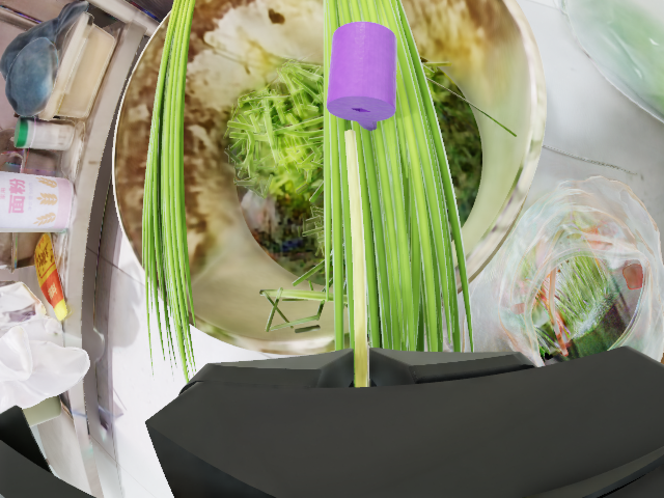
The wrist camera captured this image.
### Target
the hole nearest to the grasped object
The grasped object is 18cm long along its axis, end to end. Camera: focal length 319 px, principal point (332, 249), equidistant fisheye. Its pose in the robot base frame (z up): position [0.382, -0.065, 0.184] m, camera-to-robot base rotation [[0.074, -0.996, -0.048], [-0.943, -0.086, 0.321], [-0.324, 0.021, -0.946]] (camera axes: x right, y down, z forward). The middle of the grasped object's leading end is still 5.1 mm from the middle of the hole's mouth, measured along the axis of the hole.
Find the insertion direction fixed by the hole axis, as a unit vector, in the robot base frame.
[1.00, 0.00, 0.00]
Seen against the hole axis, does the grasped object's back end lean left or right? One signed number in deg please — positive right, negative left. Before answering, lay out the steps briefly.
Leading end at (349, 129)
50 mm back along its center line: (355, 262)
If it were straight, that would be at (340, 261)
The difference has a component of 15.5 px right
At about 2.78 px/mm, that's 15.5 / 2.78 = 5.6 mm
Its back end leans asin(5.6 / 50) = 6° that way, so its leading end points left
=> 6
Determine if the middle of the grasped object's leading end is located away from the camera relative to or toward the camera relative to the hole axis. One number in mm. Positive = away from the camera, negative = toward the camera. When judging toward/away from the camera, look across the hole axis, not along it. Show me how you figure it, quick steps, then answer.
Leading end at (349, 129), hole at (360, 110)
Gap along the axis ≈ 5.1 mm
Pushed straight in, it lands at (350, 117)
Its miss has a component of 7.7 px away from the camera
Scale that way ≈ 0.98 px/mm
Offset = 7.7 / 0.98 = 7.9 mm
=> 7.9
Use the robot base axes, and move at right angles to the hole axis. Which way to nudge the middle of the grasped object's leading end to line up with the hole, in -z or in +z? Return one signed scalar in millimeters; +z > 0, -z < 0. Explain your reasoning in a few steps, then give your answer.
Move right ≈ 3.6 mm, along [0.00, -0.96, -0.28]
Move away from the camera ≈ -7.9 mm, along [0.00, 0.28, -0.96]
z: 3.6 × -0.28 + -7.9 × -0.96 = 6.6 mm
=> 6.6
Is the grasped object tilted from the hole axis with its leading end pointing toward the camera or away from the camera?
Away
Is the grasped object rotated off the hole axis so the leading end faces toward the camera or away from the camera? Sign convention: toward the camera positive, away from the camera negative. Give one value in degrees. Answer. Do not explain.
-5
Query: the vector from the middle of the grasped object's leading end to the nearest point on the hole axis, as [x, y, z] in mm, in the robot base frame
[0.0, -5.7, 6.5]
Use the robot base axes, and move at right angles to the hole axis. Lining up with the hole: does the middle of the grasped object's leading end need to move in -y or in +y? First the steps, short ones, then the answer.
Move right ≈ 3.6 mm, along [0.00, -0.96, -0.28]
Move away from the camera ≈ -7.9 mm, along [0.00, 0.28, -0.96]
y: 3.6 × -0.96 + -7.9 × 0.28 = -5.7 mm
=> -y
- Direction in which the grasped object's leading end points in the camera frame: [-0.03, -1.00, 0.04]
